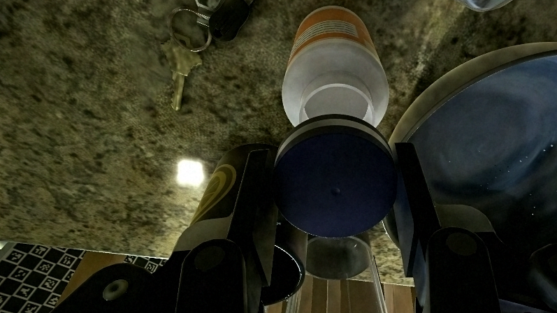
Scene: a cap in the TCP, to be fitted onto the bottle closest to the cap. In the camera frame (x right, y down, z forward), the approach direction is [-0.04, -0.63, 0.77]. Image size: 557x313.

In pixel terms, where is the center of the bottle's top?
(337, 120)
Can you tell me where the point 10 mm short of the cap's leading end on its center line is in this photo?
(335, 185)
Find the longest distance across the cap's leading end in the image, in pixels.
118 px
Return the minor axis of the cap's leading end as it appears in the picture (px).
101 px
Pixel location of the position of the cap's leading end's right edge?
(393, 166)
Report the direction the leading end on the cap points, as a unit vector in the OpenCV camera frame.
[-0.04, -0.54, 0.84]
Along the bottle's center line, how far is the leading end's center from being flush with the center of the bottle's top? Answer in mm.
31.0 mm
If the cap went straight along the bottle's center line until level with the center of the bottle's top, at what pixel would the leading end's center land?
(333, 125)
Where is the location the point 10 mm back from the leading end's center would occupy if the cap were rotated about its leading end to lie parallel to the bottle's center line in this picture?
(335, 188)
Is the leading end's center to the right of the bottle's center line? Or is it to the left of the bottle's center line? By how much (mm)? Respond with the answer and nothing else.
Left, 1.8 mm
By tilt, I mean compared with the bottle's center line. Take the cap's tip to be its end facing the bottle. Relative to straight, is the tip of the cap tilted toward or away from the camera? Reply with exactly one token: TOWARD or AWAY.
AWAY
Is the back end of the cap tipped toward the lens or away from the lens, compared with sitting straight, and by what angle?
Toward the lens, 6°
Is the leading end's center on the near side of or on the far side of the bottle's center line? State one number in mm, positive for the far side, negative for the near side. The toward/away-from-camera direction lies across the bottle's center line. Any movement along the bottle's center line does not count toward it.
+2.0
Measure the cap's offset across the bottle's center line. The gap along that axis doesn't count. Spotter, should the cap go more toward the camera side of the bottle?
Yes
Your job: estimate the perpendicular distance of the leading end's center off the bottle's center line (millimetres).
2.7 mm
